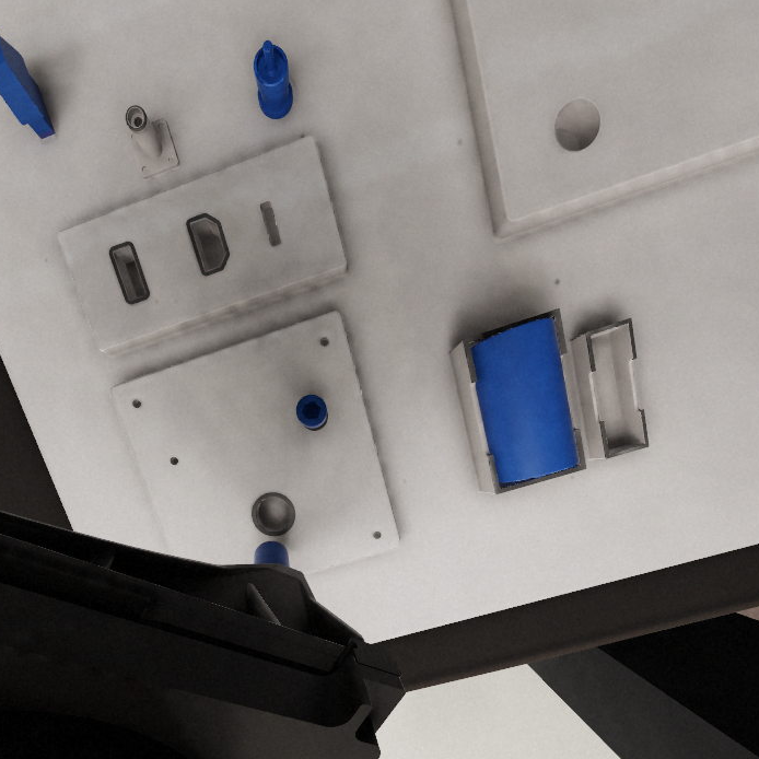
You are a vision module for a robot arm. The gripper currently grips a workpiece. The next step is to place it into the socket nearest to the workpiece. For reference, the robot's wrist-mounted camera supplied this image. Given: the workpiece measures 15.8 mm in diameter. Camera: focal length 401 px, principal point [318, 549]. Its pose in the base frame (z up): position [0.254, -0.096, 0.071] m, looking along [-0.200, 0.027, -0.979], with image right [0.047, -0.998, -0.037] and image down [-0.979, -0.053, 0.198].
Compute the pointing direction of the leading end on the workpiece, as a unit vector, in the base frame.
[0.25, 0.17, -0.95]
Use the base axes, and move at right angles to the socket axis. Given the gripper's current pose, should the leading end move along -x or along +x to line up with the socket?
+x
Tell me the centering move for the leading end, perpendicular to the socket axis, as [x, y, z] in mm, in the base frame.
[18.1, 0.9, 0.0]
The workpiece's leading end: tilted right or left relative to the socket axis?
Left
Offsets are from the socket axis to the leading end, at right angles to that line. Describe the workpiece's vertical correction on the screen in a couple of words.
Move it up
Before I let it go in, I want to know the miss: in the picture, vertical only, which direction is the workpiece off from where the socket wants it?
Down
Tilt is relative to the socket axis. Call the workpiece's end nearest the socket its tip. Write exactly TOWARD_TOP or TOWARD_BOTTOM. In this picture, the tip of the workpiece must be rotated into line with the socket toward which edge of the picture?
TOWARD_BOTTOM
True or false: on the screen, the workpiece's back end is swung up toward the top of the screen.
False
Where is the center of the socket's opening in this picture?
[273, 514]
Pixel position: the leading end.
[271, 555]
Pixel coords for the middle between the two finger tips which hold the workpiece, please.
[278, 587]
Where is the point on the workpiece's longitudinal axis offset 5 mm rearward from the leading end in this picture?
[271, 560]
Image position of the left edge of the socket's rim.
[255, 514]
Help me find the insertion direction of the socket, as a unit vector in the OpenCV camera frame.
[0.04, -0.20, 0.98]
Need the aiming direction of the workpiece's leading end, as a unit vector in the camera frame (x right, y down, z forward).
[-0.12, -0.44, 0.89]
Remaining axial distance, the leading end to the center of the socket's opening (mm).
Unclear when looking along the axis: roughly 0 to 16 mm. A look from the side would help.
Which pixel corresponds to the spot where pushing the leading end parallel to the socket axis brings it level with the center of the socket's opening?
[274, 551]
